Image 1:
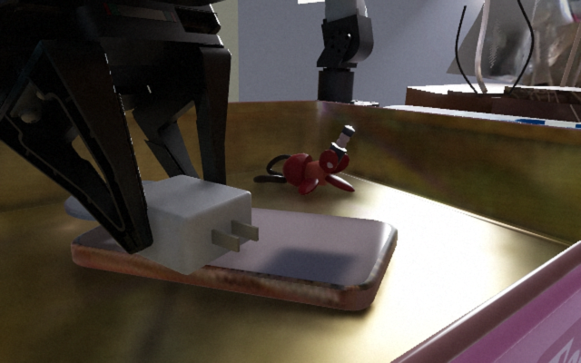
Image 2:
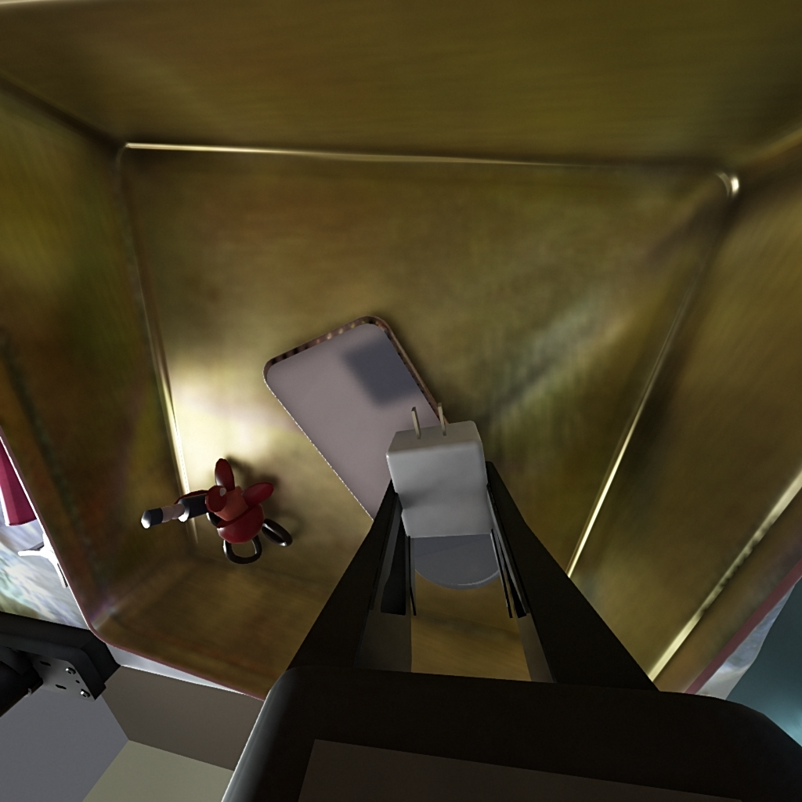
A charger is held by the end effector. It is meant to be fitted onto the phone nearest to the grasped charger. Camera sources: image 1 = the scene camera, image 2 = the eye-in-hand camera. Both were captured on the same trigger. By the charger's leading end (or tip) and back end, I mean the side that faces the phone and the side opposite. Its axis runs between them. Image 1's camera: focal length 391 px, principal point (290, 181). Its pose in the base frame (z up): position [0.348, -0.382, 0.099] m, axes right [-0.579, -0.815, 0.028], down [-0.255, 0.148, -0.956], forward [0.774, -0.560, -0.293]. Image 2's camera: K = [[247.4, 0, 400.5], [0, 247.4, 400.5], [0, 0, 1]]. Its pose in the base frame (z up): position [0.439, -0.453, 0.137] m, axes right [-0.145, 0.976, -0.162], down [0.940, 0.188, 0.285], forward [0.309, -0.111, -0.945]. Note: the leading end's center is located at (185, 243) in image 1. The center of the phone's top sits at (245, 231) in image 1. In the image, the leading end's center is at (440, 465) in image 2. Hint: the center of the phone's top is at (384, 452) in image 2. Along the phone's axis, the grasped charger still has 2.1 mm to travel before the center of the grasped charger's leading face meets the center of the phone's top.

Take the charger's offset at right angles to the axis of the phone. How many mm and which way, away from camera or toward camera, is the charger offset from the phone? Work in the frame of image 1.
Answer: 14.2 mm toward the camera.

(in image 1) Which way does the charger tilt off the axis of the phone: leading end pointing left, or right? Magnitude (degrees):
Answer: right, 1 degree
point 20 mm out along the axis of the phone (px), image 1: (244, 194)
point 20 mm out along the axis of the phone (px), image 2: (374, 472)
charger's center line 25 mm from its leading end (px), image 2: (440, 495)
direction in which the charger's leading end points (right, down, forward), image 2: [0.15, -0.29, 0.95]
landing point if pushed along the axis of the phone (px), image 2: (440, 463)
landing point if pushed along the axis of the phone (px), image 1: (185, 247)
